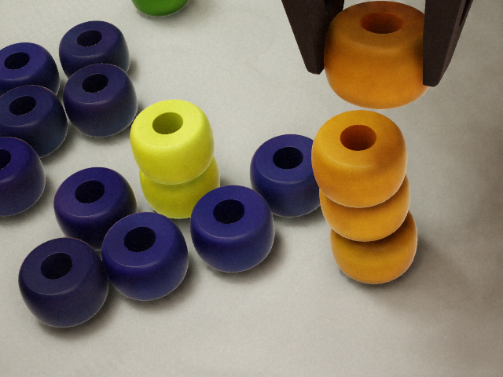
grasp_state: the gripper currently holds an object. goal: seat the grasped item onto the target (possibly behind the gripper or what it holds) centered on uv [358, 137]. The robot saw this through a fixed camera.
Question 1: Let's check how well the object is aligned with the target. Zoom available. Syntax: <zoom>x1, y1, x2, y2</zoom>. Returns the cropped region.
<zoom>213, 0, 503, 290</zoom>
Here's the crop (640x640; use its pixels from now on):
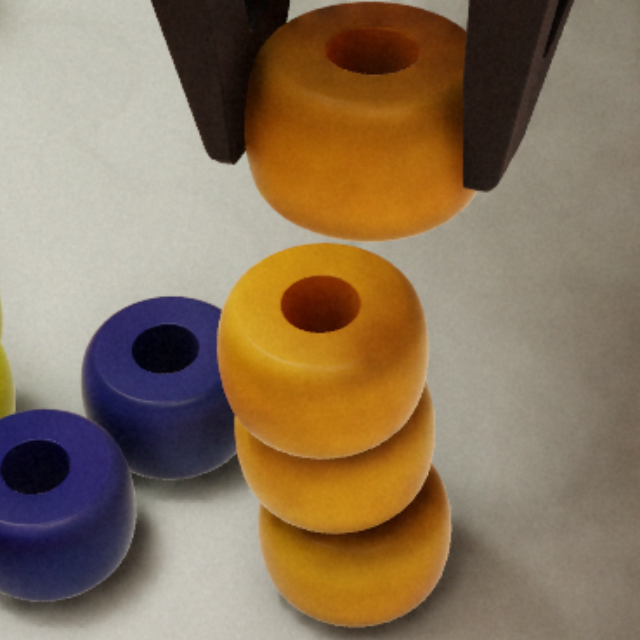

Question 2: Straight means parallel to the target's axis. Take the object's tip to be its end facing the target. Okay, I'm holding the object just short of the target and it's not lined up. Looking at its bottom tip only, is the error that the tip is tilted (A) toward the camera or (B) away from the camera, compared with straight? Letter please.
A

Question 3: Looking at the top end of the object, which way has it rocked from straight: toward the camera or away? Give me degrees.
Away from the camera, 9°

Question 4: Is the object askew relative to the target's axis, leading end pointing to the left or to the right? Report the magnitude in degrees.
Left, 3 degrees

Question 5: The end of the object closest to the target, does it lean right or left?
It leans left.

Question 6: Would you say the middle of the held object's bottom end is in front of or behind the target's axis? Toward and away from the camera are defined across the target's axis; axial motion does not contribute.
In front

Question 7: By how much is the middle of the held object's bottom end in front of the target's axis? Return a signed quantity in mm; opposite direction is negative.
10.4
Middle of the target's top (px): (321, 302)
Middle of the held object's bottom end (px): (364, 187)
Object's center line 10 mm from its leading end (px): (369, 114)
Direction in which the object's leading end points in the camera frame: [0.04, 0.77, 0.64]
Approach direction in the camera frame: [0.11, 0.66, 0.75]
